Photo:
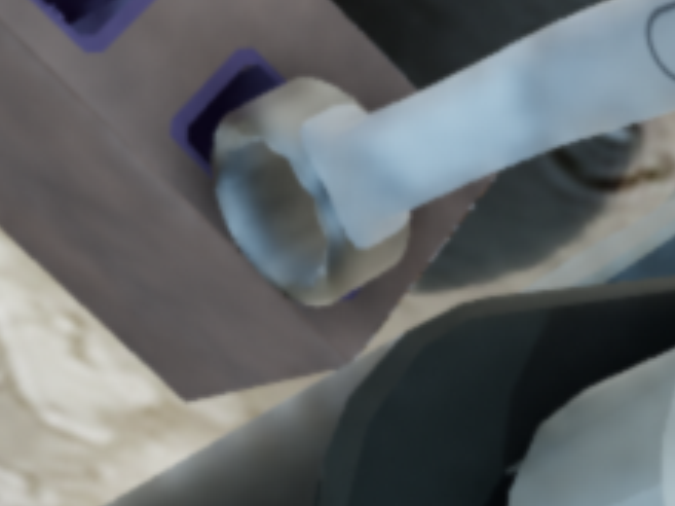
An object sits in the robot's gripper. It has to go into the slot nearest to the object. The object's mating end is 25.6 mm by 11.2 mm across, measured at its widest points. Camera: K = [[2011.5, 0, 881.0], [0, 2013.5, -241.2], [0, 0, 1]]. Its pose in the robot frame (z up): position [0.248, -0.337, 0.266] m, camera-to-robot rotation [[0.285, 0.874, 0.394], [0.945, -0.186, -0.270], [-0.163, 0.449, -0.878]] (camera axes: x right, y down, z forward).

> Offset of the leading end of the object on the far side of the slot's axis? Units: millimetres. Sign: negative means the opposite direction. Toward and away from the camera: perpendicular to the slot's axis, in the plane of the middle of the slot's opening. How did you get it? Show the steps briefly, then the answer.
Leading end at (262, 207), slot at (295, 173)
Gap along the axis ≈ 0.6 mm
Pushed straight in, it lands at (260, 208)
Its miss has a component of 44.0 px closer to the camera
Scale that way ≈ 7.52 px/mm
Offset = 44.0 / 7.52 = 5.9 mm
Answer: -5.9
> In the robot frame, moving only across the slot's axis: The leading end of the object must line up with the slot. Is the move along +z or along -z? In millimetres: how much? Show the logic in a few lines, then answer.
Move down in the image ≈ -2.5 mm, along [0.88, 0.17, 0.45]
Move farther from the camera ≈ 5.9 mm, along [0.33, 0.47, -0.82]
z: -2.5 × 0.45 + 5.9 × -0.82 = -6.0 mm
Answer: -z, 6.0 mm
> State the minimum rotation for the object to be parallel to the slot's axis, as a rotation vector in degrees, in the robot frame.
[0, 0, 0]
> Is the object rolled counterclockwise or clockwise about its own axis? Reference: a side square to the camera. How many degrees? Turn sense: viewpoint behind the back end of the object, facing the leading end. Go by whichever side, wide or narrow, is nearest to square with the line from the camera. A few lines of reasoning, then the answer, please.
Across its leading end, its midline runs from (241, 164) to (282, 250)
Square to the camera, that would run from (248, 161) to (276, 253)
So it's rolled about 9° counterclockwise
Answer: Counterclockwise, 9 degrees
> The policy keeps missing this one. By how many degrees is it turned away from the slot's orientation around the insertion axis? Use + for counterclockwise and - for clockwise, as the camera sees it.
-20°
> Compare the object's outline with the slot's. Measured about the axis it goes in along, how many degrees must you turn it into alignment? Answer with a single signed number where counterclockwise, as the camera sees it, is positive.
+20 degrees
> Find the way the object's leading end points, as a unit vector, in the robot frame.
[0.35, -0.87, -0.35]
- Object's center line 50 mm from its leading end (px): (473, 134)
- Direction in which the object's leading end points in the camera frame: [-0.66, 0.31, 0.68]
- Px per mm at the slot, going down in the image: 7.9
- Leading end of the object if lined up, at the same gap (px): (297, 172)
